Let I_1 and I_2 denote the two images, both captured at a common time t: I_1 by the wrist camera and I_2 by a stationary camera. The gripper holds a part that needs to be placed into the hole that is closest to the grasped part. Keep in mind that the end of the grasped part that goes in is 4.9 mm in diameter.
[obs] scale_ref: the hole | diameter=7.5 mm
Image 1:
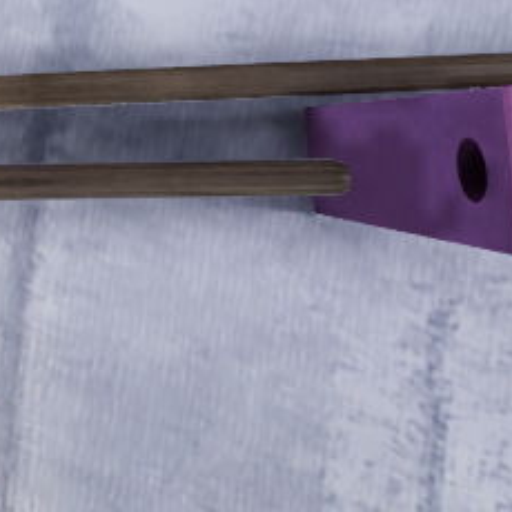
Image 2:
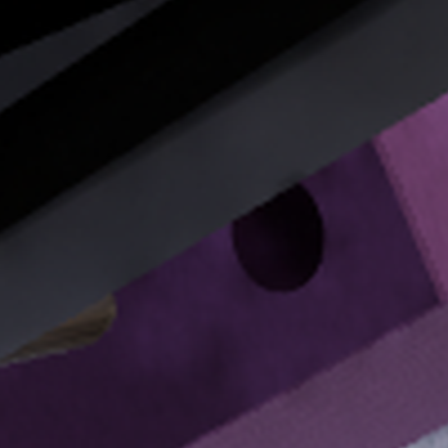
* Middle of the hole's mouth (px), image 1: (471, 170)
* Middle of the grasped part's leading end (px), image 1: (347, 176)
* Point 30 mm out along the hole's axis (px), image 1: (194, 179)
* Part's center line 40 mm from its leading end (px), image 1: (15, 181)
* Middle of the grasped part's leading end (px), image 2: (98, 304)
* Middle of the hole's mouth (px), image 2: (277, 233)
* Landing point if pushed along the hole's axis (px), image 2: (213, 282)
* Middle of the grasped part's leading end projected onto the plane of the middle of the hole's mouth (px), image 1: (448, 173)

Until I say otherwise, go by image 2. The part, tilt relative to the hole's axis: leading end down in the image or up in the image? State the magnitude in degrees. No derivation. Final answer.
Up, 1 degree

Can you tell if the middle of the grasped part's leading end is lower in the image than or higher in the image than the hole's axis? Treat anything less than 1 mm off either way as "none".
Lower

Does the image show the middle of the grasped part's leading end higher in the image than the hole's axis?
No

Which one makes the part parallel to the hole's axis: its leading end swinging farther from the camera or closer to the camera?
Farther

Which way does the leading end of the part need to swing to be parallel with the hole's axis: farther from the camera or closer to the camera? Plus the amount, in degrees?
Farther, 6 degrees

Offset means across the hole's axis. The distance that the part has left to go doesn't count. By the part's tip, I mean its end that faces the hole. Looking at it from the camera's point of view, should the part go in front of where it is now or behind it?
front

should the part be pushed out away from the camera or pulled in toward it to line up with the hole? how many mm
pulled in toward the camera, 6.0 mm

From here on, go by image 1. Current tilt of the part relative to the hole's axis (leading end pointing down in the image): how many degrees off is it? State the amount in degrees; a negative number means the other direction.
1

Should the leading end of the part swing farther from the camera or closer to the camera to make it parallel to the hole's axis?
Farther
